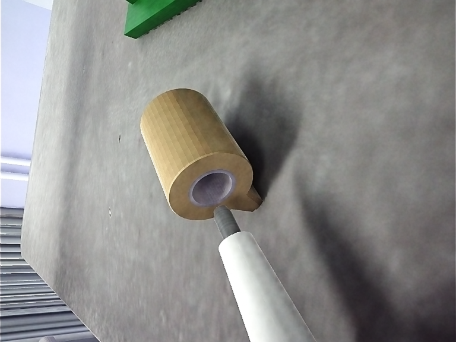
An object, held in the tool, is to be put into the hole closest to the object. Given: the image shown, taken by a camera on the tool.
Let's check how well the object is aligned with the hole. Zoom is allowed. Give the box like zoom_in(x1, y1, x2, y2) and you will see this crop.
zoom_in(110, 92, 360, 342)
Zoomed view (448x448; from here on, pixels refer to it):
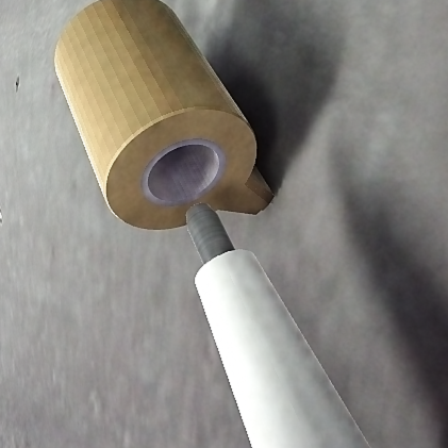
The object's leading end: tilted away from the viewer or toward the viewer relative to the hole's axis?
Toward
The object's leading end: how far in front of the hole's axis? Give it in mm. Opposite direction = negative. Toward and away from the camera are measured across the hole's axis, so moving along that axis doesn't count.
0.5
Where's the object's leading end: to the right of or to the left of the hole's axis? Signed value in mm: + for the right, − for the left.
-0.9
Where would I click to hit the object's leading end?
[197, 209]
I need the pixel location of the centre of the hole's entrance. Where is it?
[184, 173]
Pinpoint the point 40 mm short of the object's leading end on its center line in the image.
[296, 422]
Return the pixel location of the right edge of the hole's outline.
[217, 156]
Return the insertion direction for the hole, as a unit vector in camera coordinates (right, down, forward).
[-0.37, -0.63, 0.68]
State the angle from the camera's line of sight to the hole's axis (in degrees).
49°
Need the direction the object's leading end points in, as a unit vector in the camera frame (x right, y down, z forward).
[-0.37, -0.71, 0.60]
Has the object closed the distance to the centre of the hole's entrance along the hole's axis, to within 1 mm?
No
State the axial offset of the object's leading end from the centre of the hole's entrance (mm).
9.6 mm
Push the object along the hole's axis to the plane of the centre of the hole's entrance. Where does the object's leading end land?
[179, 174]
